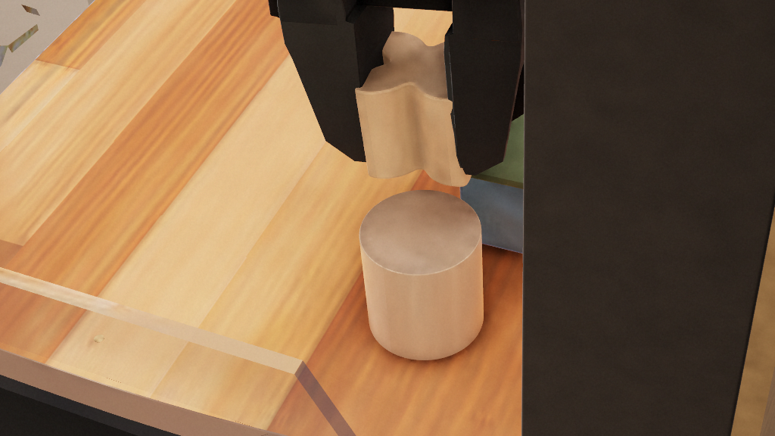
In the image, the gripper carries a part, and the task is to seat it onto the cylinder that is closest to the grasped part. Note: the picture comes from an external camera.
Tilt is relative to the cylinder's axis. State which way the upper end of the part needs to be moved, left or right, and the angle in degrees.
Right, 3 degrees
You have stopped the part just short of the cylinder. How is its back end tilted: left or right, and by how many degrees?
Left, 3°
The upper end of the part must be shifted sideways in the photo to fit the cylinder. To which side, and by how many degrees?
Right, 3°
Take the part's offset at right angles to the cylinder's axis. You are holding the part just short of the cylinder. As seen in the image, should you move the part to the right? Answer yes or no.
No
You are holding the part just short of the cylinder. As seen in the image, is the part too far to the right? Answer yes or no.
Yes
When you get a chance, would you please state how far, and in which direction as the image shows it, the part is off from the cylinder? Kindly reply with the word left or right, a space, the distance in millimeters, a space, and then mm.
right 4 mm
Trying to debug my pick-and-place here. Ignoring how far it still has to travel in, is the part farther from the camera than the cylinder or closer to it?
Farther
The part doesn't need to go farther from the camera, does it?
No, it doesn't.
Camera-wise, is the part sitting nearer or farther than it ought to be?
farther
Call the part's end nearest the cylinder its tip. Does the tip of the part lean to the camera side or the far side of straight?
It leans to the camera side, by 3°.
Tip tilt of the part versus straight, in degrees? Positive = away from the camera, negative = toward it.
-3°
